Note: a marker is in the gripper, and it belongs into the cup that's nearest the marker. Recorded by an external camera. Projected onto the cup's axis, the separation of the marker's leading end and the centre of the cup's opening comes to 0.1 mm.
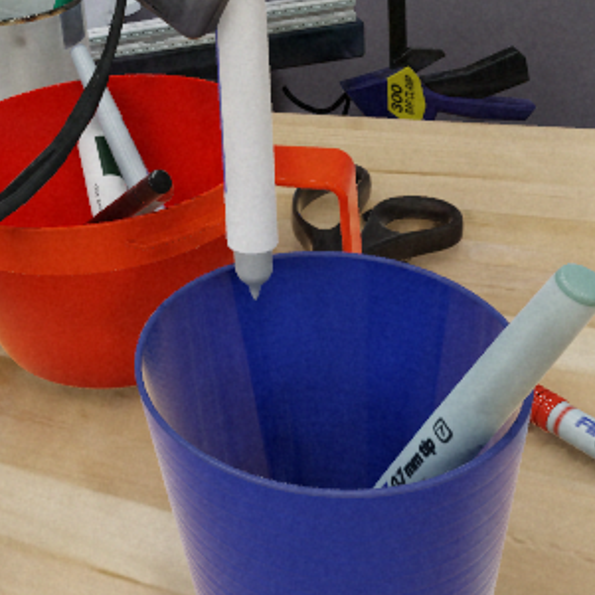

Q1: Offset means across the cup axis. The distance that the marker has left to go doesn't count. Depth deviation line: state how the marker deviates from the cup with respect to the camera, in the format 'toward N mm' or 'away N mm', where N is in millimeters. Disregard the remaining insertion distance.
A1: away 19.8 mm
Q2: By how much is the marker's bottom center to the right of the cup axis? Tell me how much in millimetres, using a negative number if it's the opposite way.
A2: -13.7
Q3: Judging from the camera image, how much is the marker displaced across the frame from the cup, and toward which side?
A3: 13.7 mm toward the left
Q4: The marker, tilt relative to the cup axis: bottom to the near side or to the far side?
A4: Near side
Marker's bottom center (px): (255, 298)
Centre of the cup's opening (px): (321, 350)
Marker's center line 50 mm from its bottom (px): (244, 101)
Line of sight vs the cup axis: 52.5 degrees
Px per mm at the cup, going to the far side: 2.9
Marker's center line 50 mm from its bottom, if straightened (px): (240, 108)
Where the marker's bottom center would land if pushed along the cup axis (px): (255, 298)
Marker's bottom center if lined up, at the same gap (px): (321, 350)
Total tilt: 4.8 degrees
